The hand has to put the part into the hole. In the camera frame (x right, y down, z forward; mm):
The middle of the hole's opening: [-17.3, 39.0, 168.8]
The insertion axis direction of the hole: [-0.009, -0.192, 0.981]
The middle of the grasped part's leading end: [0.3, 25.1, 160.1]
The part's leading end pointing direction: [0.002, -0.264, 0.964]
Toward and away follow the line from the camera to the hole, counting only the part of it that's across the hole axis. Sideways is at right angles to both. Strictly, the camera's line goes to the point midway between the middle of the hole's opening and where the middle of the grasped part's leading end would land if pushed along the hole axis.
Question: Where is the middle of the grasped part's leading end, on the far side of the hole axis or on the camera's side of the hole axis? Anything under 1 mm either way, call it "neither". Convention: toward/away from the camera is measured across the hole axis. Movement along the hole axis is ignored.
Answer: Camera's side
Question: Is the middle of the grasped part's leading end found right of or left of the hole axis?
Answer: Right
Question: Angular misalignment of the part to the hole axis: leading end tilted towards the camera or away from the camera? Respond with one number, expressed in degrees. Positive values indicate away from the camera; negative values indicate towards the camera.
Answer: -4
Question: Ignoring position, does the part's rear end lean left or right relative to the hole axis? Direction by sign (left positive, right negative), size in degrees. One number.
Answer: 0
